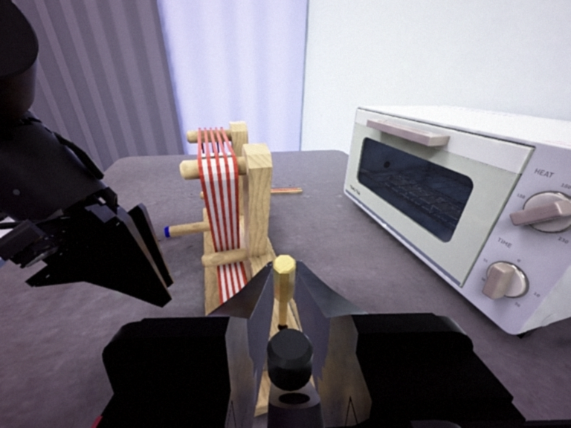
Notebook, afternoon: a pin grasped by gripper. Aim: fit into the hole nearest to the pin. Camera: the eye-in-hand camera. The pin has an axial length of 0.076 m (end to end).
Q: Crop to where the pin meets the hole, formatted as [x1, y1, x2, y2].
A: [230, 260, 330, 360]
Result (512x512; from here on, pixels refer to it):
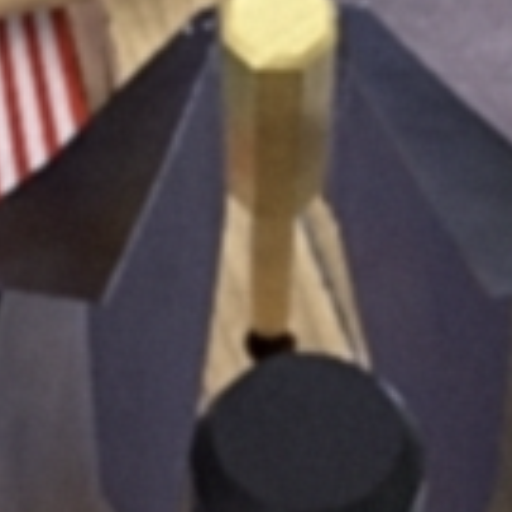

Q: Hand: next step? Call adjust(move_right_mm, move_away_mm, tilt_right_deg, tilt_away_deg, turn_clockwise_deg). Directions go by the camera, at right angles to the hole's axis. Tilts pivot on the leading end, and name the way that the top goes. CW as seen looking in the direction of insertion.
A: adjust(0.2, 0.0, 0, 15, 0)
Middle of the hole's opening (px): (270, 343)
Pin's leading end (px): (269, 319)
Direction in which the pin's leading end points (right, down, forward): [-0.02, 0.72, 0.70]
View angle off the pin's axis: 22°
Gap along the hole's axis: 5.3 mm
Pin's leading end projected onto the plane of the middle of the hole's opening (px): (269, 343)
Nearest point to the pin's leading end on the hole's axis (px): (270, 319)
